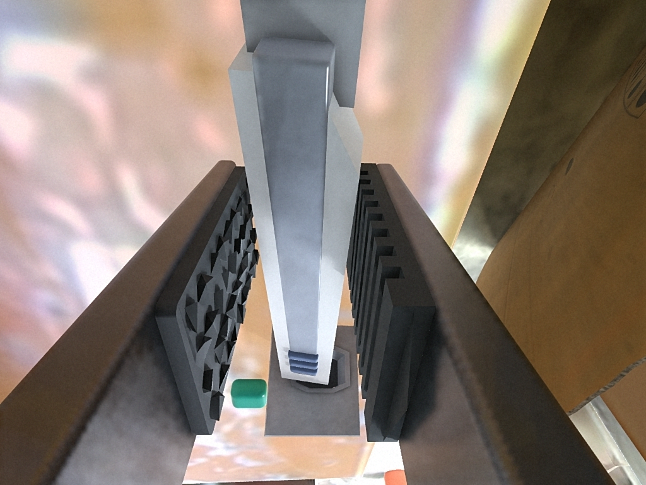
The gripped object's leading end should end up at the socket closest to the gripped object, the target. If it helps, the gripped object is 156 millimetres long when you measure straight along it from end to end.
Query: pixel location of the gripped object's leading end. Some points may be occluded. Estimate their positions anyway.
(306, 368)
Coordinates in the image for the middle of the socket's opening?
(320, 368)
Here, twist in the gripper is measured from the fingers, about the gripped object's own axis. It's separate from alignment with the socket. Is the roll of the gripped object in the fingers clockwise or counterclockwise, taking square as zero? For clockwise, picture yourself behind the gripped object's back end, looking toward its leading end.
clockwise
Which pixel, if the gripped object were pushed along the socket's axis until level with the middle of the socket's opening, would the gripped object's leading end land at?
(306, 369)
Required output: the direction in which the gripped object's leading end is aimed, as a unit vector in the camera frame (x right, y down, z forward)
[-0.03, 0.61, 0.79]
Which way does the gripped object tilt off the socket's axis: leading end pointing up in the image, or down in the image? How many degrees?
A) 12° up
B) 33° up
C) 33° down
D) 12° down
D
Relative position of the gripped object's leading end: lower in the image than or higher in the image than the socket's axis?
lower
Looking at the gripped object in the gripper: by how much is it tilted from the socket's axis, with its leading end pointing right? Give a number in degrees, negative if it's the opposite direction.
4
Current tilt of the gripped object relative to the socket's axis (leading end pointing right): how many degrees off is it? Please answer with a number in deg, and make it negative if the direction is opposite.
4
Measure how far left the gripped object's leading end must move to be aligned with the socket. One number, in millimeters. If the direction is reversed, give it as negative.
-6.2
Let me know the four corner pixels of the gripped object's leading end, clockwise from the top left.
(286, 353), (331, 360), (328, 384), (281, 377)
